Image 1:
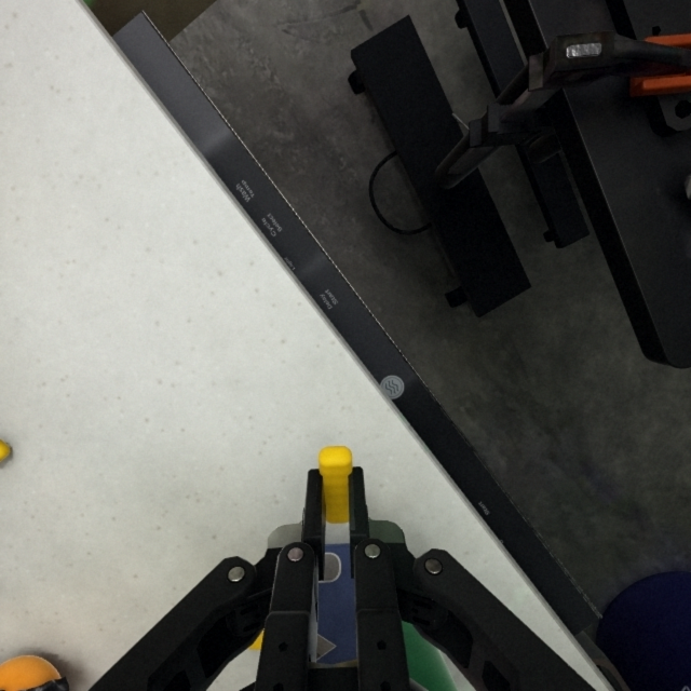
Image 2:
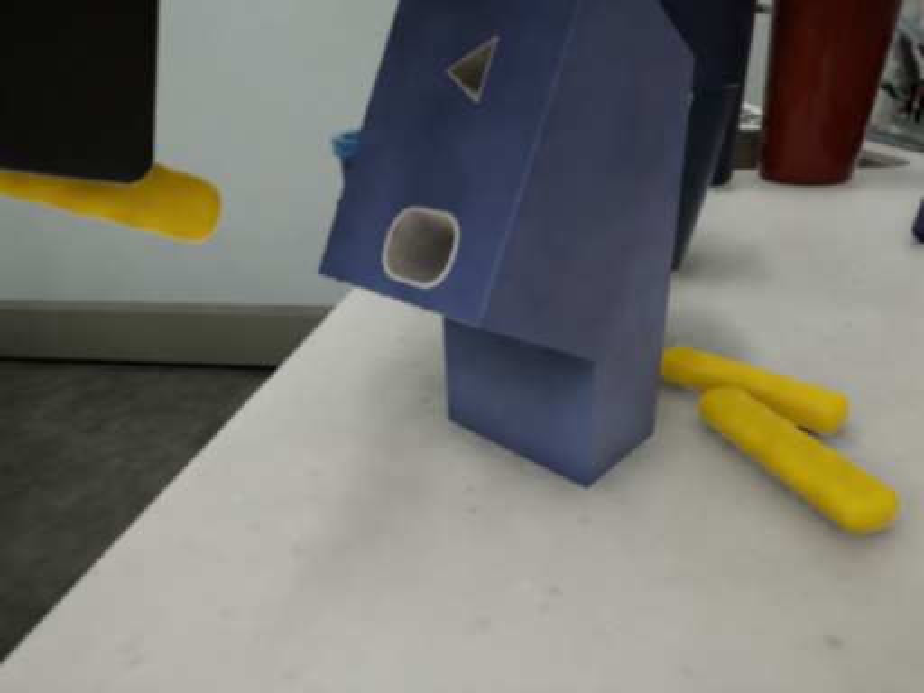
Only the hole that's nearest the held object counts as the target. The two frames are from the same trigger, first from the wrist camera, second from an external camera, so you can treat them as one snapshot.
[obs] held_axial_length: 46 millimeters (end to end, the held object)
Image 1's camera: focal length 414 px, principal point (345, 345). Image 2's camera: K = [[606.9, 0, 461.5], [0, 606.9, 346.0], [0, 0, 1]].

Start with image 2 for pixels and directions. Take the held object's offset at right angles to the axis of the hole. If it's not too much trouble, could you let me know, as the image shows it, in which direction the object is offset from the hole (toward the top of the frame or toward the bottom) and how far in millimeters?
Toward the bottom of the frame, 7.1 mm

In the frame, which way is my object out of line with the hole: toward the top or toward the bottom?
bottom

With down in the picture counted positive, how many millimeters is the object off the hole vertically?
7.1 mm

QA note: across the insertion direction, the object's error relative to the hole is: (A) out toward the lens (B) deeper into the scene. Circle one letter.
B

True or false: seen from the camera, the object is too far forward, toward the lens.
False

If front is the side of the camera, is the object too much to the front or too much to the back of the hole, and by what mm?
Too much to the back, 8.7 mm.
